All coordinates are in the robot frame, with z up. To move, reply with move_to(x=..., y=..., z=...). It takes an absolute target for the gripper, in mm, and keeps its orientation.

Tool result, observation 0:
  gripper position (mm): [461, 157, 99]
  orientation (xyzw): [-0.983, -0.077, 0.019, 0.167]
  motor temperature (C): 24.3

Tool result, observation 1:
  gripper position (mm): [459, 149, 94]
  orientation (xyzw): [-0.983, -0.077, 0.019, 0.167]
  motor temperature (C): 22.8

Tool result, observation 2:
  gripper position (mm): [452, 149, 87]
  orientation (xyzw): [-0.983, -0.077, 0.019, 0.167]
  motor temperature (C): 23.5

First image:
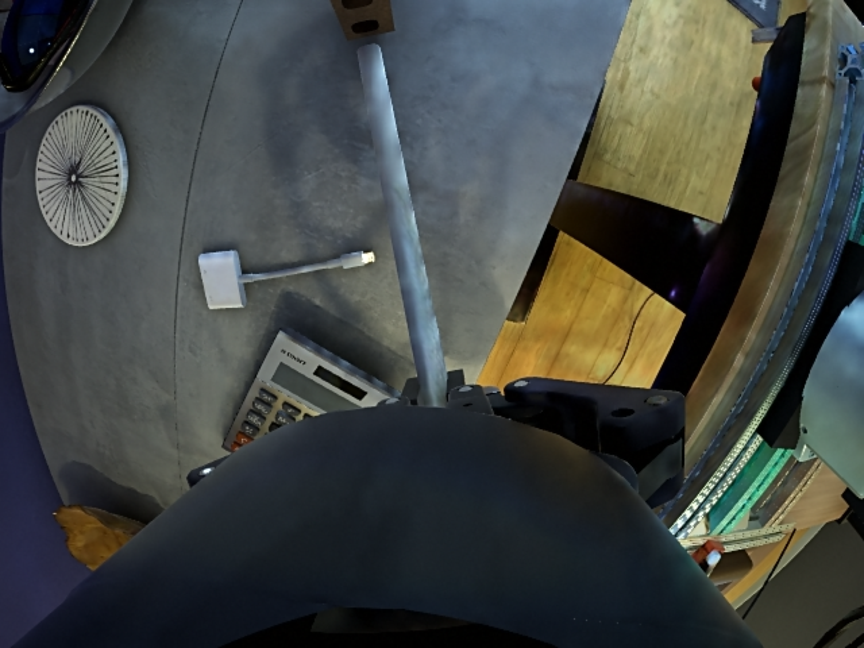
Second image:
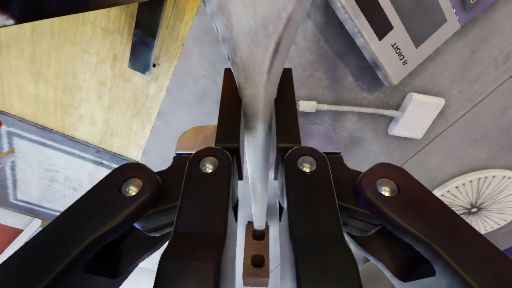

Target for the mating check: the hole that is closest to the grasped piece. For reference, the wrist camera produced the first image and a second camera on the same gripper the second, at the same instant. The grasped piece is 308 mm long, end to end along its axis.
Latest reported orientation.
[-0.983, -0.077, 0.019, 0.167]
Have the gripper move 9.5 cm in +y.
move_to(x=452, y=244, z=87)
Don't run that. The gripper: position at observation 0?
[461, 157, 99]
